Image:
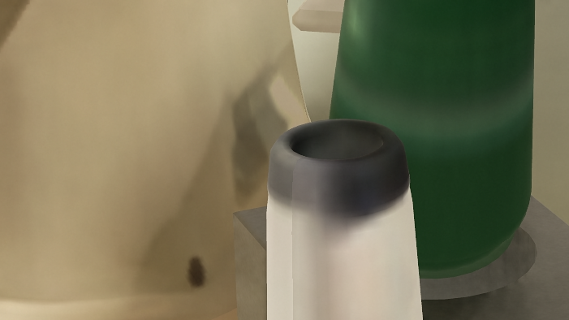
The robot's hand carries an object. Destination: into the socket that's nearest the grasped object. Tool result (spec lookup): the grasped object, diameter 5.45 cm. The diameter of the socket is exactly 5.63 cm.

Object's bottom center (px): [423, 217]
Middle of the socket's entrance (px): [428, 249]
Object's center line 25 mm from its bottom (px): [428, 142]
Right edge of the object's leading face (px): [515, 222]
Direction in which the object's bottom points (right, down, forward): [-0.01, 0.78, 0.62]
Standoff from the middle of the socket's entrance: 6.9 mm
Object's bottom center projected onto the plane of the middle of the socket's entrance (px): [423, 241]
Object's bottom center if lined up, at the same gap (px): [428, 226]

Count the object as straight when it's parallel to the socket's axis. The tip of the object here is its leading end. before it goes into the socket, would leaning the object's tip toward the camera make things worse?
no

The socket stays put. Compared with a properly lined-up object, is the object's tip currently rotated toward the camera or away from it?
The tip is rotated 14° away from the camera.

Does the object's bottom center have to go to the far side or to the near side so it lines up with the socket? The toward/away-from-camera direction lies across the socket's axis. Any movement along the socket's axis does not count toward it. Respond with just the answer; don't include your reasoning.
Near side

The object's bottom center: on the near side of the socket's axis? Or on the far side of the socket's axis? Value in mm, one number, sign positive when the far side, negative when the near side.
5.2

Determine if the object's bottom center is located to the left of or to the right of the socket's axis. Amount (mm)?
Left, 1.5 mm

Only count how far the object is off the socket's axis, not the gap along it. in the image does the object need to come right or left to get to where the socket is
right
